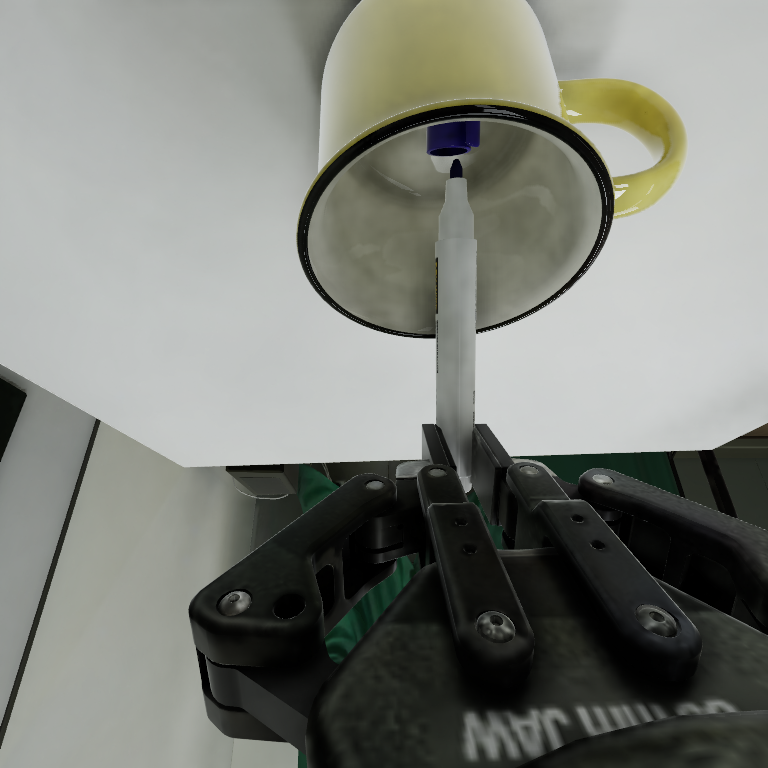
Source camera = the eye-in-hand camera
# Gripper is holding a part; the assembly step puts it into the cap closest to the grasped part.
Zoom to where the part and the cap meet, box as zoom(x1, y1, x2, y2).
zoom(390, 130, 500, 240)
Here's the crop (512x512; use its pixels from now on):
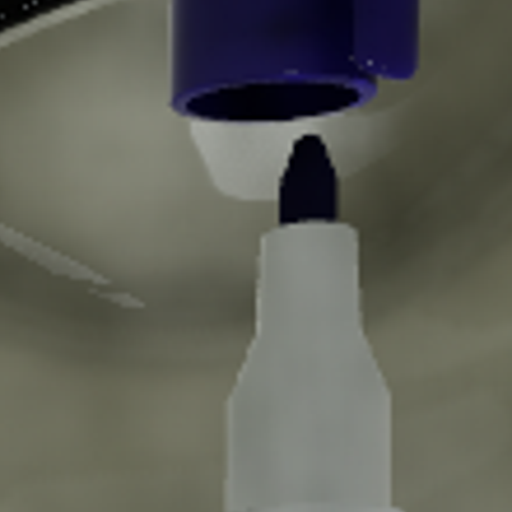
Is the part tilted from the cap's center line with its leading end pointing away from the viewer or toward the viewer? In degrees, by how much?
away, 9.1°
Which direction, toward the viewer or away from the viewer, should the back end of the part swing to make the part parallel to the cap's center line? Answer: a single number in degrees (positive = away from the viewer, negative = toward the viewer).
+9.1
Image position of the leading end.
x=308, y=133
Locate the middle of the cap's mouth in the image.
x=272, y=102
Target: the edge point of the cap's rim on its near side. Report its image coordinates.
x=272, y=81
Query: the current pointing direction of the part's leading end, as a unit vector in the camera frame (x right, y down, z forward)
[-0.02, -0.99, -0.13]
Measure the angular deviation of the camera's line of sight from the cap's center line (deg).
78.6°
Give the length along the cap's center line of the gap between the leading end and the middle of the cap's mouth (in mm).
2.4 mm
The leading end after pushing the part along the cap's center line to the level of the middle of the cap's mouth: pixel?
x=309, y=98
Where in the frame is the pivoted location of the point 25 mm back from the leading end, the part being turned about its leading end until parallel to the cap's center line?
x=300, y=481
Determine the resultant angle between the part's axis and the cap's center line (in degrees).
9.2°
